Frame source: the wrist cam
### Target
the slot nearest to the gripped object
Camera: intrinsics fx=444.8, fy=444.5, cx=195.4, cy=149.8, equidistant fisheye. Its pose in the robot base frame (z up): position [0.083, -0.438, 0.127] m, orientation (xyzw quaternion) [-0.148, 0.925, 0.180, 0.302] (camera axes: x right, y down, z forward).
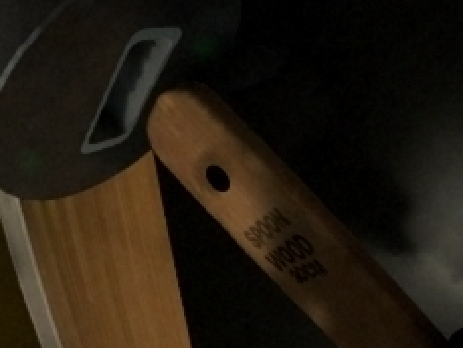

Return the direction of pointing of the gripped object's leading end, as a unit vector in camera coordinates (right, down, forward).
[-0.66, -0.72, 0.21]
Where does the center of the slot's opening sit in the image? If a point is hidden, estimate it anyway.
[128, 93]
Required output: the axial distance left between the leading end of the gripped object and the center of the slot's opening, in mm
0.7 mm
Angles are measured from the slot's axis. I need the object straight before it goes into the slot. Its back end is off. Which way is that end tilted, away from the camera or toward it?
Away from the camera.
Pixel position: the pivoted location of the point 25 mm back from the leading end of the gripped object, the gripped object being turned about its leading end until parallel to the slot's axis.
[239, 183]
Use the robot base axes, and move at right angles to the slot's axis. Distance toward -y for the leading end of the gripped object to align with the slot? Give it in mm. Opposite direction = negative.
3.7
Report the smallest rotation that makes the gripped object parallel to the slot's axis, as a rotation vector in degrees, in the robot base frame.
[2, 4, 4]
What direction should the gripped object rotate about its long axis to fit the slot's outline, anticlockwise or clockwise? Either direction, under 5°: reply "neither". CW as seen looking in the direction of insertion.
clockwise
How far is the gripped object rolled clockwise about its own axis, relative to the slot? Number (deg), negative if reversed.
-12
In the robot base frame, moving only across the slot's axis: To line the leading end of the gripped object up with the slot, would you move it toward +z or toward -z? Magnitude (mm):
+z, 11.3 mm
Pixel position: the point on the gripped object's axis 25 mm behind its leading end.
[239, 185]
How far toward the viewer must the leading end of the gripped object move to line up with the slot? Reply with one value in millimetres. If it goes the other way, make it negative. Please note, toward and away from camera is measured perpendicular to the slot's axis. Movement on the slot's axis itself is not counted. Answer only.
11.4
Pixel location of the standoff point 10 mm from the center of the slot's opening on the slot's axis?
[160, 128]
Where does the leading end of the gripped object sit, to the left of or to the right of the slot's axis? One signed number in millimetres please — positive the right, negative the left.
3.7
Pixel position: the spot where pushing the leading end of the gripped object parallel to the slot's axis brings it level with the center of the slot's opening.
[159, 99]
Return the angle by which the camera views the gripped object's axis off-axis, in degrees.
70°
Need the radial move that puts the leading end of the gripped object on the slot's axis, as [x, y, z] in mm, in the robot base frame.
[-1.5, -3.7, 11.3]
